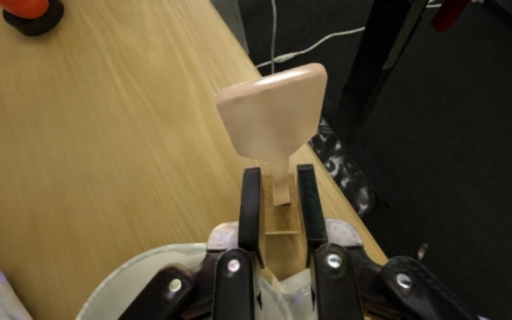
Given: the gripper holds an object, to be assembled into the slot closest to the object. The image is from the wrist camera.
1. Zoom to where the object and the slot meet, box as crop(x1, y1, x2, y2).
crop(240, 150, 340, 250)
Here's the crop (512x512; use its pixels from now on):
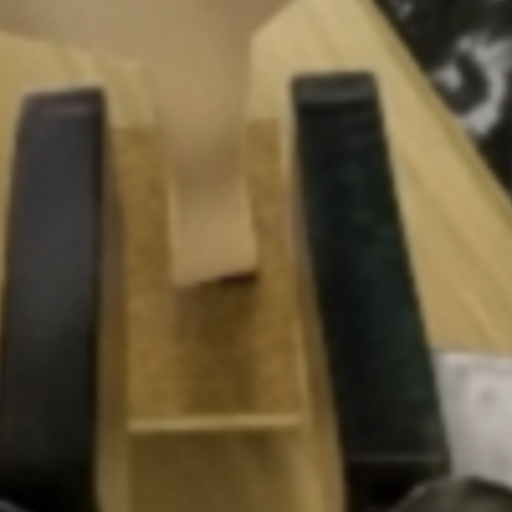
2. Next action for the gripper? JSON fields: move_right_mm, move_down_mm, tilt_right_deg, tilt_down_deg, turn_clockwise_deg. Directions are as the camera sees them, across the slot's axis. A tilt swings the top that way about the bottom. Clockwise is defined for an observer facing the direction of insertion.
{"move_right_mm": 0.0, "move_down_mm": -0.1, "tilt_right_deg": -1, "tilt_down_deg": 0, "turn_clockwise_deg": 13}
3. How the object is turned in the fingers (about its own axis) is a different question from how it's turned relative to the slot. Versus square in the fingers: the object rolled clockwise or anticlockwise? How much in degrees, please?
anticlockwise, 13 deg
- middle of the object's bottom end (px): (215, 268)
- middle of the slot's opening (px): (215, 270)
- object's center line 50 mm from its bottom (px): (208, 195)
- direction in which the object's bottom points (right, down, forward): [0.11, 0.30, 0.95]
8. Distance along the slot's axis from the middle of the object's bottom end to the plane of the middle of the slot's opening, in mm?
Can't tell exactly from nearly end-on: about 0 to 7 mm. A look from the side would help.
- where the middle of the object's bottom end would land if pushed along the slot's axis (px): (215, 271)
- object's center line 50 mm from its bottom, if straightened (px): (198, 193)
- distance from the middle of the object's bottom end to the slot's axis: 0 mm
